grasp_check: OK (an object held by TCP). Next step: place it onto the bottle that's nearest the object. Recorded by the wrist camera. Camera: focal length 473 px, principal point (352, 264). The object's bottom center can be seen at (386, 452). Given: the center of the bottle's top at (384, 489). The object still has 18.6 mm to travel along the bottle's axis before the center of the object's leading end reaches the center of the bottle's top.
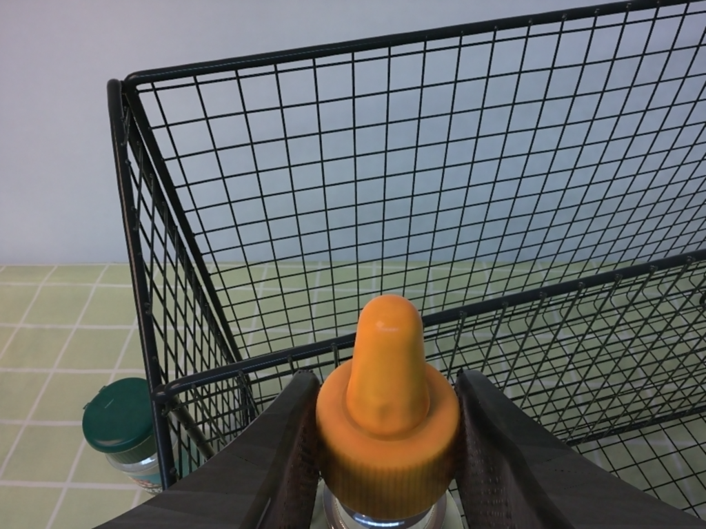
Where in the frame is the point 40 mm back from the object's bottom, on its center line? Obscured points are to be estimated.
(390, 323)
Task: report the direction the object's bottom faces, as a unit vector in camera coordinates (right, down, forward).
[0.02, 0.82, 0.58]
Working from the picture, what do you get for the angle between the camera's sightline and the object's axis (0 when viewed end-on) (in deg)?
33°
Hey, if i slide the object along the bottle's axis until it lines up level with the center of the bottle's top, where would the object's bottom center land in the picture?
(384, 478)
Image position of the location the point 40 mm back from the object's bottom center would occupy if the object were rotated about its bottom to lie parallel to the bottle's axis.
(390, 365)
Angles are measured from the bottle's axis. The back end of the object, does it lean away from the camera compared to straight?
Yes
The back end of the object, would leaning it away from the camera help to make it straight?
No
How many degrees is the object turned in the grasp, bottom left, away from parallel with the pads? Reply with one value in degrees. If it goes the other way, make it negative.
0
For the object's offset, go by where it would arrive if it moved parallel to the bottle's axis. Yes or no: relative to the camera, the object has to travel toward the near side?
Yes
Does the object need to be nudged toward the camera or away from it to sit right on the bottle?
Toward it
